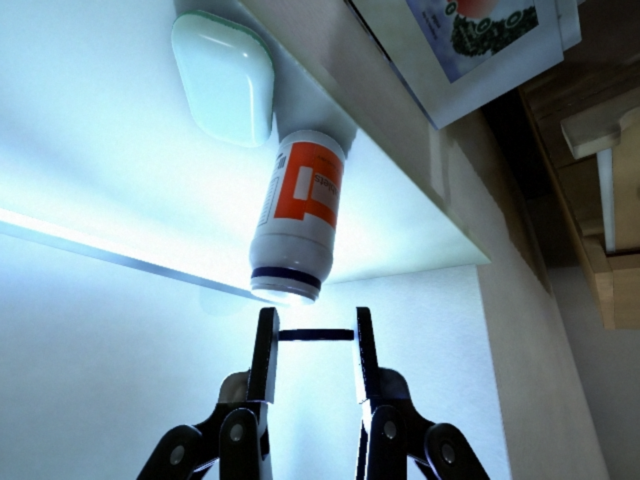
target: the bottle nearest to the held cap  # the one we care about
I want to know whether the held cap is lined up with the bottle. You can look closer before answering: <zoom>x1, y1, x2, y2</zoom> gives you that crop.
<zoom>200, 200, 450, 450</zoom>
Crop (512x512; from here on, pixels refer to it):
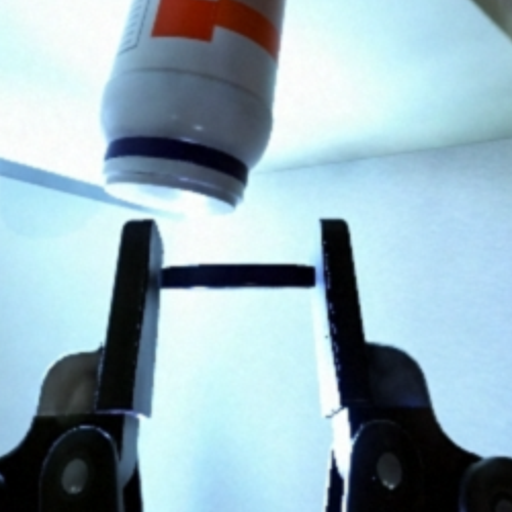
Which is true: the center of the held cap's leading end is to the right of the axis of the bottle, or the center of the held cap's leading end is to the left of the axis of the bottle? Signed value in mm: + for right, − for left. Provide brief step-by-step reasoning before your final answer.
Leading end at [239, 267], bottle at [170, 201]
Gap along the axis ≈ 13.6 mm
Pushed straight on, it lands at [246, 212]
Its miss has a component of 77.2 px right
Scale that way ≈ 3.8 px/mm
Offset = 77.2 / 3.8 = 20.3 mm
So: 20.3
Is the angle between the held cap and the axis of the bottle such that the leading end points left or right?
left
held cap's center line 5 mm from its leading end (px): [239, 289]
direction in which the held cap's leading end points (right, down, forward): [0.00, -0.91, 0.42]
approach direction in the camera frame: [0.14, -0.89, 0.43]
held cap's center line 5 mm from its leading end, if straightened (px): [236, 289]
